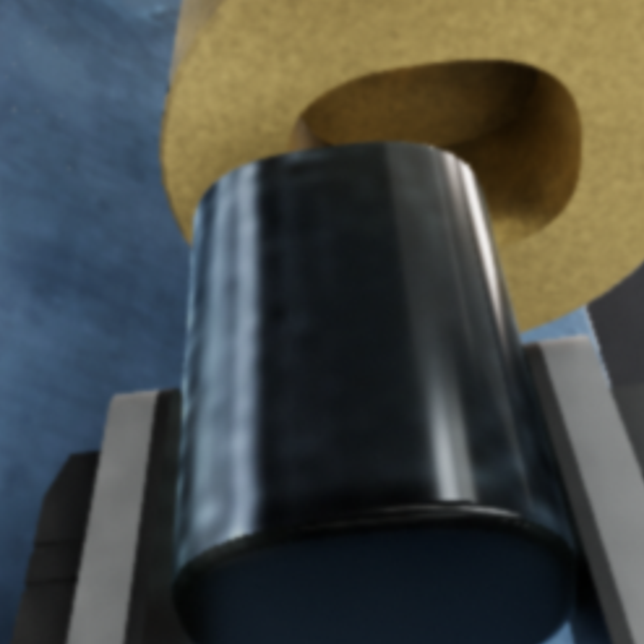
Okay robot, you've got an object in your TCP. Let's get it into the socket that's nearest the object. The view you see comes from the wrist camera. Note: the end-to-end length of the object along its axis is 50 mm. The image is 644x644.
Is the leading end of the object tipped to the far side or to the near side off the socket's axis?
near side
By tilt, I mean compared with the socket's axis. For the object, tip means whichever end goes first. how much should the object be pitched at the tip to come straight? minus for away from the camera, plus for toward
-2°
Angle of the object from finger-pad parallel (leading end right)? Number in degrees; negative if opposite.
0
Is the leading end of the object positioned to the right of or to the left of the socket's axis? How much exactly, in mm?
left, 13 mm
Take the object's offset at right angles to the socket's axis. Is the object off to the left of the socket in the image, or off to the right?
It's off to the left.
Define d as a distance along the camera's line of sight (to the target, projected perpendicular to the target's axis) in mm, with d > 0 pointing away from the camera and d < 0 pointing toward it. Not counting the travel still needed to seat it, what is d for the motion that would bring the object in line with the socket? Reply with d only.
-1
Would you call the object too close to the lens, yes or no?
No
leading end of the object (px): [340, 238]
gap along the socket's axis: 11 mm
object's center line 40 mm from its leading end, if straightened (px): [360, 509]
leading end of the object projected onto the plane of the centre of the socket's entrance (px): [337, 187]
